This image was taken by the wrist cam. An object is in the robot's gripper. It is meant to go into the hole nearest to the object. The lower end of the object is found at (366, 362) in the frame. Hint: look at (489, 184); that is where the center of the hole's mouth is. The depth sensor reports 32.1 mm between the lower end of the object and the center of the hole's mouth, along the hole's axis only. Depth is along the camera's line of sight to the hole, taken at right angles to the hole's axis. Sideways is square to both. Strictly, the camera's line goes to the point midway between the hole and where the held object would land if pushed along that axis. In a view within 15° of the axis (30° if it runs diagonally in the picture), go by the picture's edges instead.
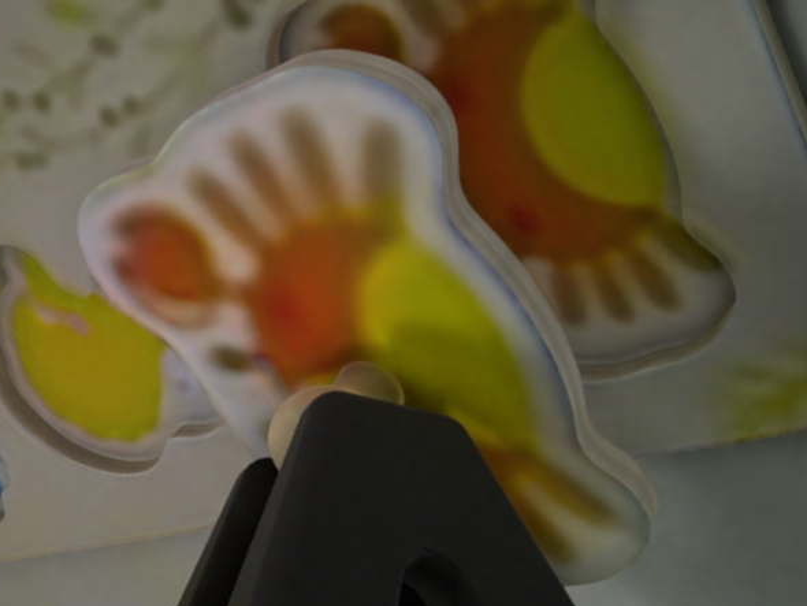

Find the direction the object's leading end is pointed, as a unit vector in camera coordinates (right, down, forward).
[0.39, -0.57, 0.73]

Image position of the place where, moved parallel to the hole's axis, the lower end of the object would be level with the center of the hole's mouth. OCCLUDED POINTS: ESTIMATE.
(475, 212)

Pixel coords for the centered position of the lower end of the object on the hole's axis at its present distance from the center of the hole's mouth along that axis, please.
(380, 331)

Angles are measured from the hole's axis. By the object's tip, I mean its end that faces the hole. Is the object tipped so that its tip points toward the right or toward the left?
Its tip points toward the left.

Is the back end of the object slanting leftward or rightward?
It slants rightward.

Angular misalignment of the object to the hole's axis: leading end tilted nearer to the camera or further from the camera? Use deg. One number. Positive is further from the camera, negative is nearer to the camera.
-1

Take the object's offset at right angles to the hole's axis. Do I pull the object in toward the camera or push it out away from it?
Pull it in toward the camera, 4 mm.

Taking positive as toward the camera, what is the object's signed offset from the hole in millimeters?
-4 mm
